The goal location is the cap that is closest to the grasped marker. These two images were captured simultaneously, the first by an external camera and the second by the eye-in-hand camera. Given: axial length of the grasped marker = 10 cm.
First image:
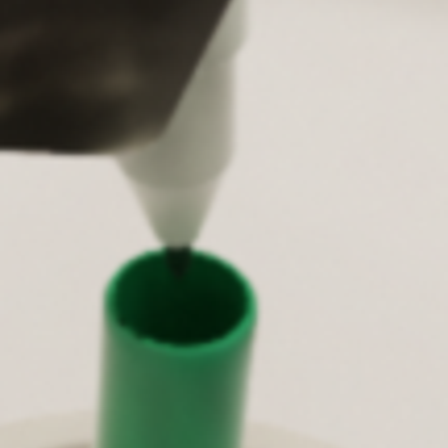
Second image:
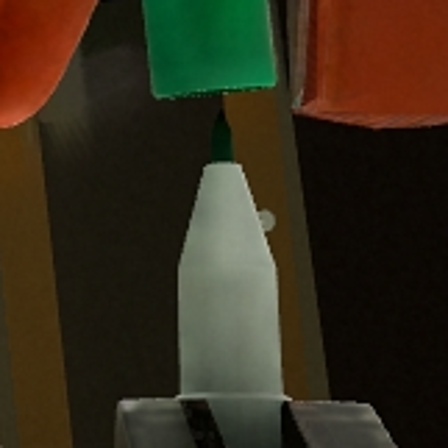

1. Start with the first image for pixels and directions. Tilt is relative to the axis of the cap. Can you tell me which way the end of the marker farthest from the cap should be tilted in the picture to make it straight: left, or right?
Right

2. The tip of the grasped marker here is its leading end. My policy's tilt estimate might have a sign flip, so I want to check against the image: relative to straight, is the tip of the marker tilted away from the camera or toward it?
The tip is tilted away from the camera.

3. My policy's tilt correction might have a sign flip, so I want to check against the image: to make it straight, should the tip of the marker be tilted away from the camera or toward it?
The tip should be tilted toward the camera.

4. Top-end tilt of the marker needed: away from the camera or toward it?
The top end needs tilting 8° away from the camera.
